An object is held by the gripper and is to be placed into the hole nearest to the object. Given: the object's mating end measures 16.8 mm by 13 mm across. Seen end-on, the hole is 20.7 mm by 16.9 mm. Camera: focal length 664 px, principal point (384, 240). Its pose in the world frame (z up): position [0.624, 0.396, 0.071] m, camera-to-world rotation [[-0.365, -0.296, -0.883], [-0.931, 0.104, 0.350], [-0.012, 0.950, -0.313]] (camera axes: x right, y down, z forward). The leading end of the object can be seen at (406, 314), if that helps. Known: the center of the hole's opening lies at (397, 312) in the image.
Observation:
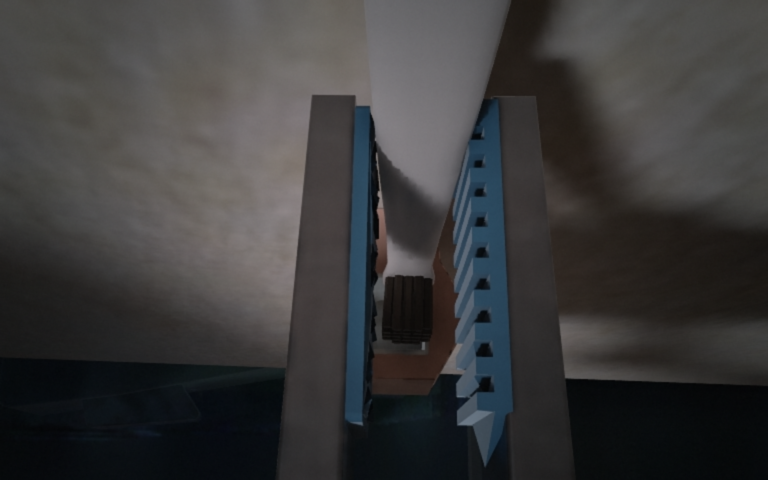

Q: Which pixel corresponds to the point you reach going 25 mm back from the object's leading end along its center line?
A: (409, 290)
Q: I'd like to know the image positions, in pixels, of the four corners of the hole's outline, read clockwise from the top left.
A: (368, 276), (427, 277), (427, 350), (366, 349)
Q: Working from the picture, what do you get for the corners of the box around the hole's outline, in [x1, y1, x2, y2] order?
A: [366, 276, 427, 350]
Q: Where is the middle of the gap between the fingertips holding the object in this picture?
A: (420, 141)
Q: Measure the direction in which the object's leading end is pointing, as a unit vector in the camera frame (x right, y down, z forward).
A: [0.01, 0.32, 0.95]
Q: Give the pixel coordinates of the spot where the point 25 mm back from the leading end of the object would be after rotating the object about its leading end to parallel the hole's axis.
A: (408, 291)
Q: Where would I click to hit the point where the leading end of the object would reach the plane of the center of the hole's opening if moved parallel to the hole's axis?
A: (406, 322)
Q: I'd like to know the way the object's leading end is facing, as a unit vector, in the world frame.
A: [-0.93, 0.36, 0.01]
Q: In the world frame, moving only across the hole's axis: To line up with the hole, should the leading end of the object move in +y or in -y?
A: +y
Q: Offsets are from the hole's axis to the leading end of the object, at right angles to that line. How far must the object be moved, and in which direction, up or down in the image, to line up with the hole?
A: 2.9 mm up
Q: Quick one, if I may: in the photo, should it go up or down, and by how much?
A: Up, 2.9 mm
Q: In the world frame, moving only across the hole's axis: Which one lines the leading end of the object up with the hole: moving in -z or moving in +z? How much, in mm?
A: 2.9 mm -z
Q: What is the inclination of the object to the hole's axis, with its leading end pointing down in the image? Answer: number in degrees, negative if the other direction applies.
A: 0
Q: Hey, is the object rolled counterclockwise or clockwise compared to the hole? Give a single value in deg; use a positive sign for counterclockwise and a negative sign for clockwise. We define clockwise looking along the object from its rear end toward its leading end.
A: -1
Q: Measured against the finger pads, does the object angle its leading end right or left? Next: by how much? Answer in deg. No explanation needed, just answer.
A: 0°
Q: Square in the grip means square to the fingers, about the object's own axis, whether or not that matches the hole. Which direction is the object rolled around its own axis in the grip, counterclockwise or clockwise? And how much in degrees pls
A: 2° clockwise
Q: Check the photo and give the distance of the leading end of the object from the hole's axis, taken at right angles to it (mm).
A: 3.8
